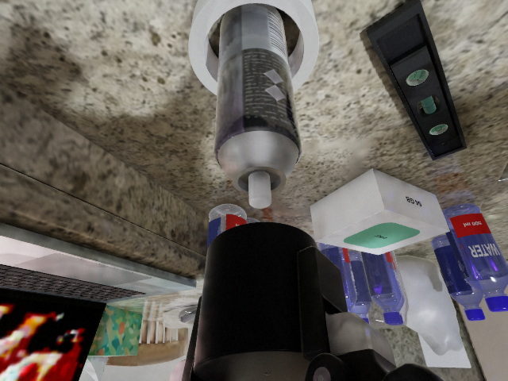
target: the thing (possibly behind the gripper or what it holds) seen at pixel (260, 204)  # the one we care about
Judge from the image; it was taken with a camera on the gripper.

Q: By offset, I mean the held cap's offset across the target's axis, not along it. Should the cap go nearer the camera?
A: No
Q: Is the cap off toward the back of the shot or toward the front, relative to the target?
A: Toward the front
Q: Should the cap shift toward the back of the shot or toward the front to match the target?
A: Toward the back
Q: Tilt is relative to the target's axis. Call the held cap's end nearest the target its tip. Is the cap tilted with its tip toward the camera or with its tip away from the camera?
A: It's tilted 15° with its tip away from the camera.
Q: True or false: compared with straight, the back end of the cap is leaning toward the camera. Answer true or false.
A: true
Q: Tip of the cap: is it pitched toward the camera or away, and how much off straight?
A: Away, 15°
